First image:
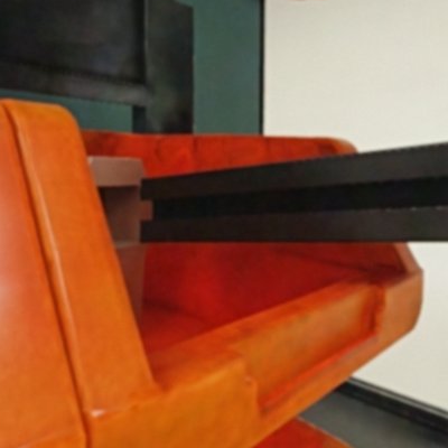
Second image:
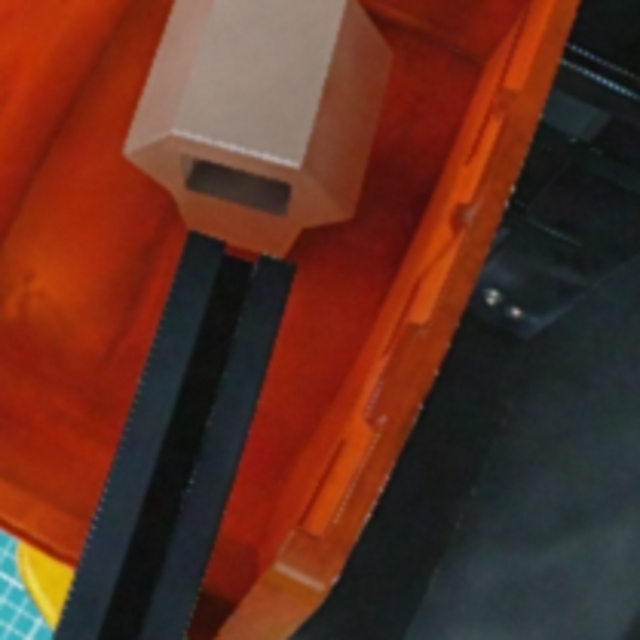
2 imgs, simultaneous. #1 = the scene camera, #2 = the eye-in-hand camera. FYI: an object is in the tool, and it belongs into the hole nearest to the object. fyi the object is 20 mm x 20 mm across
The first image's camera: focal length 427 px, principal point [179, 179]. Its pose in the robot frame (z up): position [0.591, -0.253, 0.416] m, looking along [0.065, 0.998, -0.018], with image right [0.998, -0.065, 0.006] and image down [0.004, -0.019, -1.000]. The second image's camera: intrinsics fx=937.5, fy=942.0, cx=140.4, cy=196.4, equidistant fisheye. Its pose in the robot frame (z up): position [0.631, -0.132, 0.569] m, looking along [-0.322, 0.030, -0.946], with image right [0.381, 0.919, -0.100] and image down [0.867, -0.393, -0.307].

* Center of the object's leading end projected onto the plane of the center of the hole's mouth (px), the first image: [127, 209]
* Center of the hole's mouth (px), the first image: [118, 216]
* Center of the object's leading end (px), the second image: [235, 264]
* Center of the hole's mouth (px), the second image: [235, 187]
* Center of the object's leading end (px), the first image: [160, 212]
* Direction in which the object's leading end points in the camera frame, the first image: [-0.80, 0.09, 0.59]
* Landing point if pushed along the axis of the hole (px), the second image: [257, 189]
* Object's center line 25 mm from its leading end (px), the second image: [194, 393]

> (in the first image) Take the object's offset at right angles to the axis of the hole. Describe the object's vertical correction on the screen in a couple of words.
Move it down

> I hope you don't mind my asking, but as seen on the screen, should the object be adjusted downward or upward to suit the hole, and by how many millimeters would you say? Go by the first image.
Downward, 2.8 mm
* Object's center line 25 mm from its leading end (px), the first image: [227, 208]
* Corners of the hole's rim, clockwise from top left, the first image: [94, 186], [139, 184], [139, 244], [94, 252]
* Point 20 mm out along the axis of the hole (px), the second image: [204, 286]

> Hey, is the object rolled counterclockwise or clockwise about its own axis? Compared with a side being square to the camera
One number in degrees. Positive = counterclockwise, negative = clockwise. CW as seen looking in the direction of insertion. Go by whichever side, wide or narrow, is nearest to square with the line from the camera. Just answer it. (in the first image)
-5

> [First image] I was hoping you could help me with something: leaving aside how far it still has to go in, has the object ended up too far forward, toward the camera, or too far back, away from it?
back

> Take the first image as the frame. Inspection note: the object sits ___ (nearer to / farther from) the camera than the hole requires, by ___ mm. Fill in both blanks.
Farther from, 4.0 mm

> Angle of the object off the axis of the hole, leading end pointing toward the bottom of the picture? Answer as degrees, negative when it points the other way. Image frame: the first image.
6

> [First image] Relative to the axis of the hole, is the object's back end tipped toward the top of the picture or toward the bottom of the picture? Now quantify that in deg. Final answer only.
6 degrees up
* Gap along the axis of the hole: 14.8 mm
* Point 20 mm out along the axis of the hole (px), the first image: [164, 221]

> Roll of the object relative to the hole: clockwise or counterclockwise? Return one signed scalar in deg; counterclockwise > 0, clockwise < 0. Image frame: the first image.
-7

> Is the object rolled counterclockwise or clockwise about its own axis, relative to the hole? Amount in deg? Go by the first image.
7 degrees clockwise
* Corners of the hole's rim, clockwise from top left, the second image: [179, 152], [292, 184], [286, 218], [185, 189]
